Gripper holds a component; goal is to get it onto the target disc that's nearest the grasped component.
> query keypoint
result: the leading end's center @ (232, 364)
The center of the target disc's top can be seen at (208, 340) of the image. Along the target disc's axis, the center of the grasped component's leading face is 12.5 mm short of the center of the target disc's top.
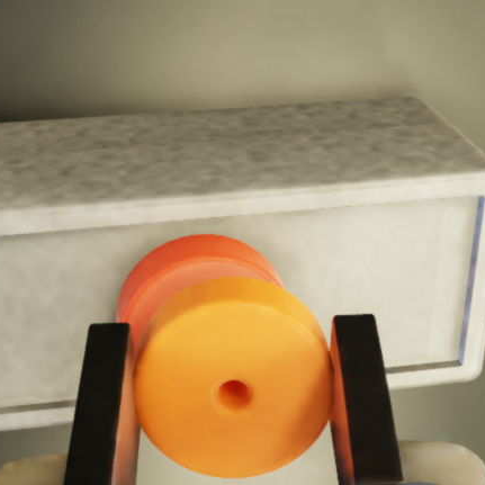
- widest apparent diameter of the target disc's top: 179 px
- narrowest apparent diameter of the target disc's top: 154 px
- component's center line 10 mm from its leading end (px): (233, 392)
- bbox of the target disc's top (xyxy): [118, 256, 295, 414]
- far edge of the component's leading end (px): (255, 443)
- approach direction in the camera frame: [-0.15, -0.53, 0.83]
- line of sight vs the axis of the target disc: 30°
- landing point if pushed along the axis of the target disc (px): (221, 331)
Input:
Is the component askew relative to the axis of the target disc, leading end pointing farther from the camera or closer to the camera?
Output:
farther
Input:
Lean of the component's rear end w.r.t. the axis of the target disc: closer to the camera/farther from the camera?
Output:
closer
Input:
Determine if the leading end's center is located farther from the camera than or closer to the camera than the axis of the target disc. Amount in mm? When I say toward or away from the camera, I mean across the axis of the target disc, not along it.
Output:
closer, 1 mm
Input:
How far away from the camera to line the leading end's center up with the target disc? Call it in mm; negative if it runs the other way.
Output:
1
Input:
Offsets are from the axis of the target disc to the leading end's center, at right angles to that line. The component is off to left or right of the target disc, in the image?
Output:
Right
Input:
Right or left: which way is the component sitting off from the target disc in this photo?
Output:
right
